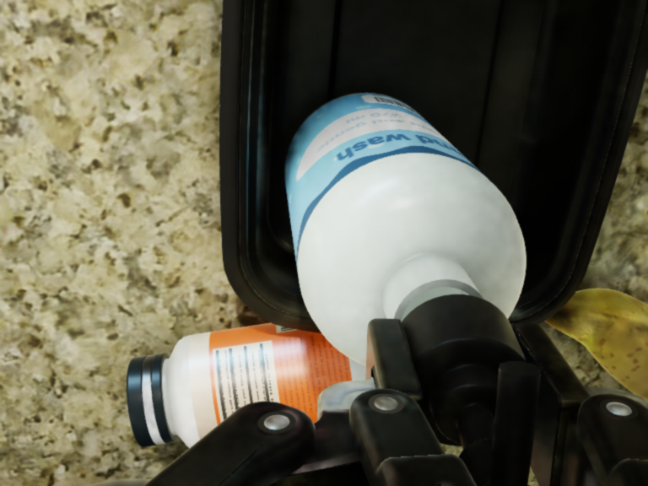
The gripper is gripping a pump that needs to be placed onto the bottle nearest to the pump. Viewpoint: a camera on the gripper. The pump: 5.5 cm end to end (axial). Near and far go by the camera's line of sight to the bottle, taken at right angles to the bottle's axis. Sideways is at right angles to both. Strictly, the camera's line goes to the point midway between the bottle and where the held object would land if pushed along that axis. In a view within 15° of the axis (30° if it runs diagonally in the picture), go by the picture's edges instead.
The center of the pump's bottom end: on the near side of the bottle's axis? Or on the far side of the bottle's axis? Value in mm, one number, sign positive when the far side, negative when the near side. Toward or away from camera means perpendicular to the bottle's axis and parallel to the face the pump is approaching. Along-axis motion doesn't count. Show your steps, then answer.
Leading end at (452,345), bottle at (441,324)
Gap along the axis ≈ 11.4 mm
Pushed straight on, it lands at (441,322)
Its miss has a component of 1.4 px to the near side
Scale that way ≈ 3.57 px/mm
Offset = 1.4 / 3.57 = 0.4 mm
=> -0.4
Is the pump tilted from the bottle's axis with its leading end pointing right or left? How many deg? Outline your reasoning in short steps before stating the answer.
Leading end at (452,345)
30 mm back along its center line: (477,431)
If it were straight, that would be at (493,420)
The difference has a component of 18.3 px left
At about 5.21 px/mm, that's 18.3 / 5.21 = 3.5 mm
Its rear end leans asin(3.5 / 30) = 7° that way, so its leading end points right
=> 7 degrees right
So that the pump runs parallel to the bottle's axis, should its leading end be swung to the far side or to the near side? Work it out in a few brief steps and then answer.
If it were straight, the pump would be seen about 32° from end-on
It's seen about 34° from end-on
Its rear end leans 34 - 32 = 2° to the far side, so its leading end points to the near side
=> Far side
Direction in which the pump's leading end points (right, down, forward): [0.00, -0.42, 0.91]
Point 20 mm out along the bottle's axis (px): (463,365)
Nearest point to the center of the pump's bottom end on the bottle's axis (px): (453,346)
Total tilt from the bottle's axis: 7 degrees
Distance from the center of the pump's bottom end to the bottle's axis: 0.4 mm
